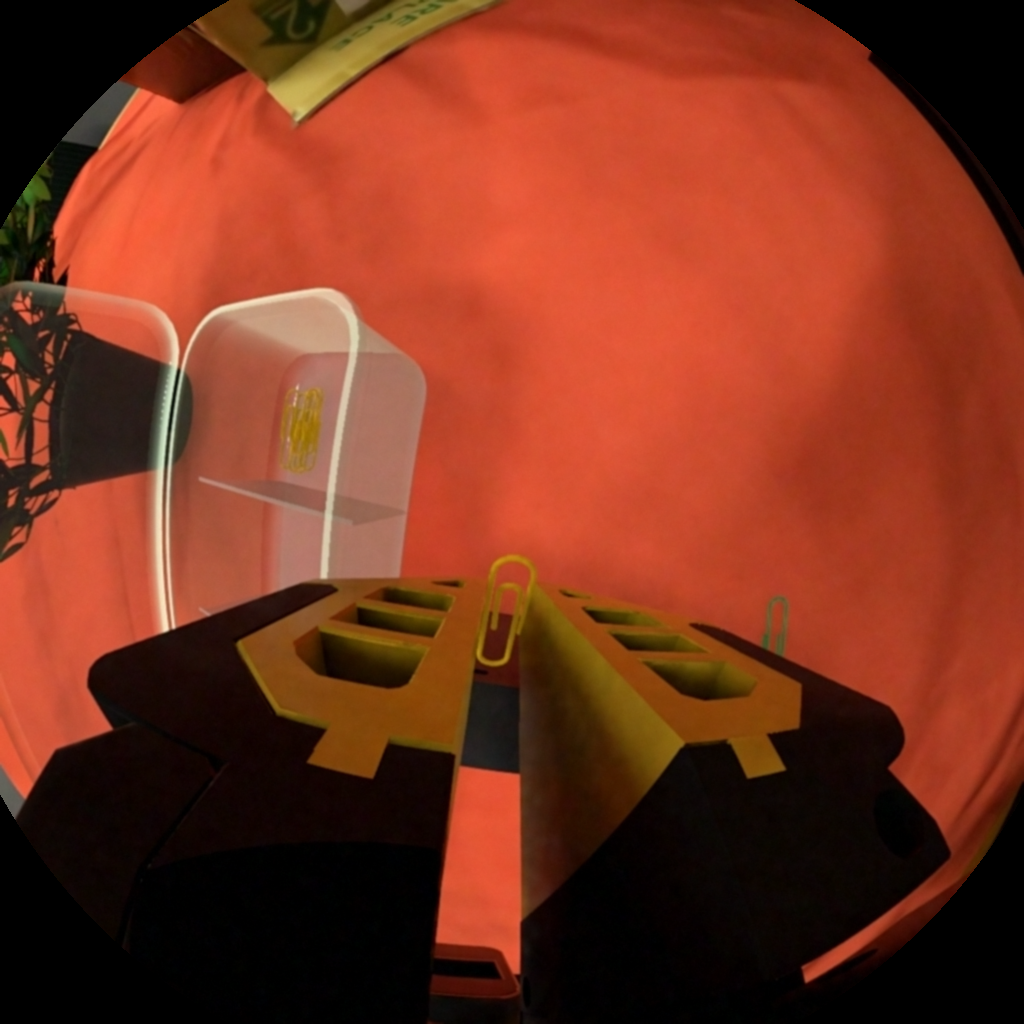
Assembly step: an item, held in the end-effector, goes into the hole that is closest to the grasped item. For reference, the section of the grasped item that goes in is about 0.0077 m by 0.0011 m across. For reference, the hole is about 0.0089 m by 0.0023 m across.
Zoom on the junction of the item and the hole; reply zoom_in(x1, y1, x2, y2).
zoom_in(360, 550, 530, 720)
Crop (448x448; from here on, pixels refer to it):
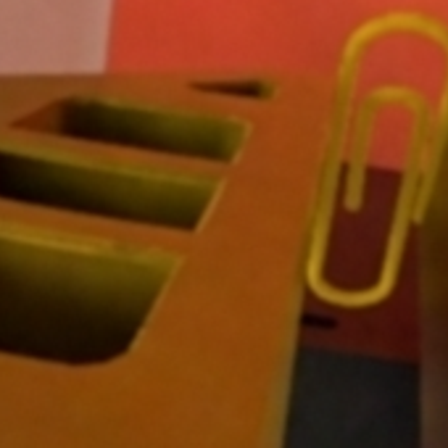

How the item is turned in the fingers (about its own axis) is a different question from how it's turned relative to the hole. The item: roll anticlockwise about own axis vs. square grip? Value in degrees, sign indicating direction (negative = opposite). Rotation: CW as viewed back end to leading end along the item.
-1.1

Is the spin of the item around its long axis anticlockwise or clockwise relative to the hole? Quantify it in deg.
anticlockwise, 2.8°

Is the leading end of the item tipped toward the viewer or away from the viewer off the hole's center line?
away

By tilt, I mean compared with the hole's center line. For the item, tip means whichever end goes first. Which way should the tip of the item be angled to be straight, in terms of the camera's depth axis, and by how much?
Toward the camera, 26.0°

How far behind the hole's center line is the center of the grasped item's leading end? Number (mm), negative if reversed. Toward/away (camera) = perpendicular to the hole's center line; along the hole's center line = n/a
-0.3

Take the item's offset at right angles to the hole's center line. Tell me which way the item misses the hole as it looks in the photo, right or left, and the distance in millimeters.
Right, 4.7 millimeters

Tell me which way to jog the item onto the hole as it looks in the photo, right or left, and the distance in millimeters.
Left, 4.7 millimeters

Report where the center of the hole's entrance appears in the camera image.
(291, 316)

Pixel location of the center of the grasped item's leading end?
(346, 302)

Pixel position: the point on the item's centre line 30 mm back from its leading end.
(391, 65)

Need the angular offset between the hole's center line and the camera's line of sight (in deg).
59.9°

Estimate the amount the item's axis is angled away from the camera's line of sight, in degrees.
35.2°

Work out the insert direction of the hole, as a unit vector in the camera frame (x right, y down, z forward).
[-0.16, 0.98, 0.12]

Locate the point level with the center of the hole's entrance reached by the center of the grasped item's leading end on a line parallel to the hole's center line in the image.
(342, 326)
